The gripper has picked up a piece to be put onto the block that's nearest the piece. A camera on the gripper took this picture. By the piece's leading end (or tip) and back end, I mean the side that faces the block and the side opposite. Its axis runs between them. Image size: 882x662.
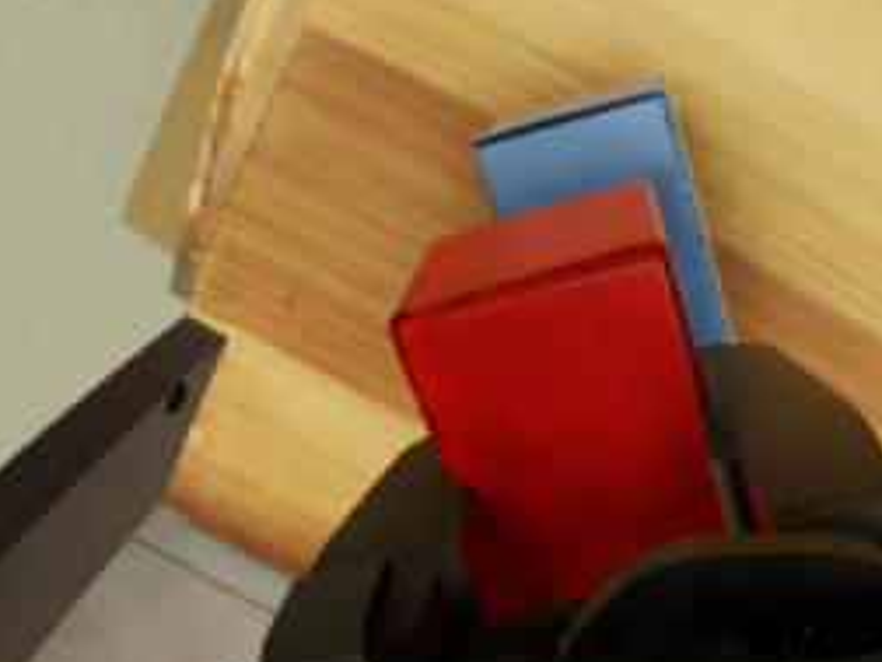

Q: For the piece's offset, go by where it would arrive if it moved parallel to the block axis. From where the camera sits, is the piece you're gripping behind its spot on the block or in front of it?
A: Behind
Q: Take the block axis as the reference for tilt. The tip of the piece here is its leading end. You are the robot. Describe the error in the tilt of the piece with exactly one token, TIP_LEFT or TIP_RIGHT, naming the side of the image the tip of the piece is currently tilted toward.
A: TIP_LEFT
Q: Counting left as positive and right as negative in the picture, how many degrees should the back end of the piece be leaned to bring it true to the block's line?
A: 5°
